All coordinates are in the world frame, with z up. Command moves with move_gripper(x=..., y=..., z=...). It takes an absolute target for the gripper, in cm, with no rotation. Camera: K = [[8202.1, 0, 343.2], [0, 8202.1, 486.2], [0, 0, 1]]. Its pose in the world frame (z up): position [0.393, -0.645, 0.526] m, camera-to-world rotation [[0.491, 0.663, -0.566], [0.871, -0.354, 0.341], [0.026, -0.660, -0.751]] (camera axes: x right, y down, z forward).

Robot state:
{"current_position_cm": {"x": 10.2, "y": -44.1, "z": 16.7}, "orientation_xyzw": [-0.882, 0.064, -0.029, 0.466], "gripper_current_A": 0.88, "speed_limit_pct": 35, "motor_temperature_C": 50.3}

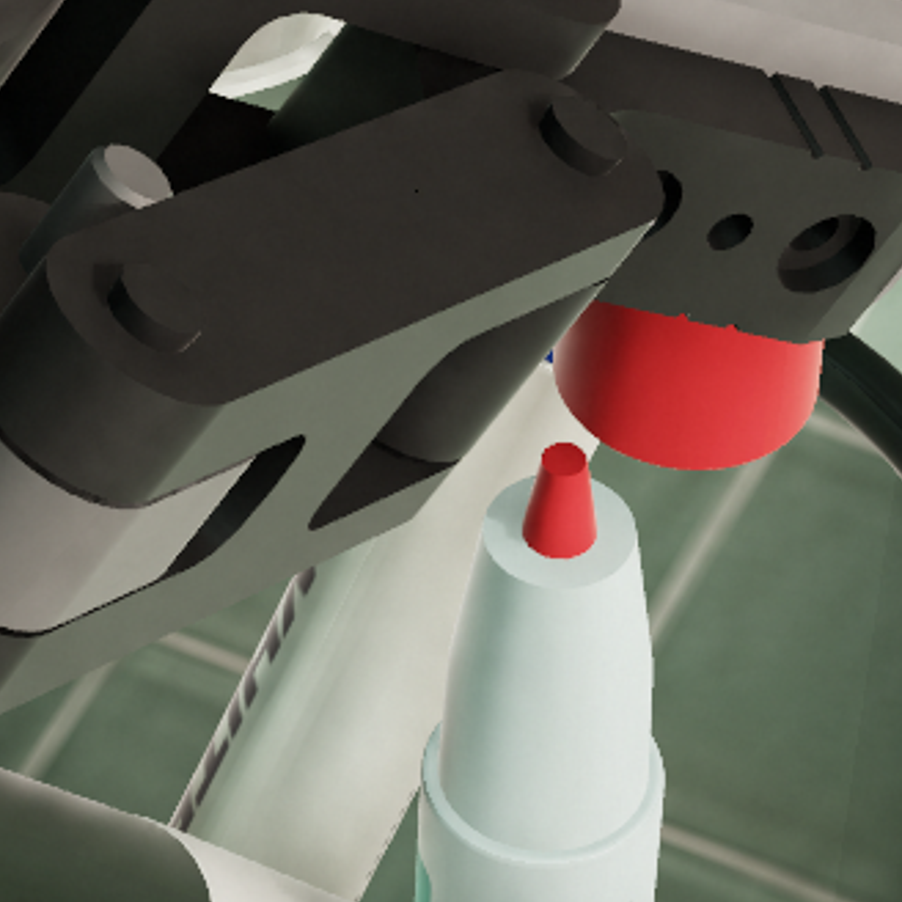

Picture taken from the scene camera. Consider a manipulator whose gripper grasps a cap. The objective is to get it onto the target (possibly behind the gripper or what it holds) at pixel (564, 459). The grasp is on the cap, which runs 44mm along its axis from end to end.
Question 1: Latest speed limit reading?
35%
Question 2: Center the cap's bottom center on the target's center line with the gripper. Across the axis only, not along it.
move_gripper(x=10.1, y=-44.9, z=16.7)
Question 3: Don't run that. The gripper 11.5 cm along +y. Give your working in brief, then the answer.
Now at {"x": 10.2, "y": -44.1, "z": 16.7}
Move by {"x": 0.0, "y": 11.5, "z": 0.0}
x: 10.2 + 0.0 = 10.2
y: -44.1 + 11.5 = -32.6
z: 16.7 + 0.0 = 16.7
=> move_gripper(x=10.2, y=-32.6, z=16.7)
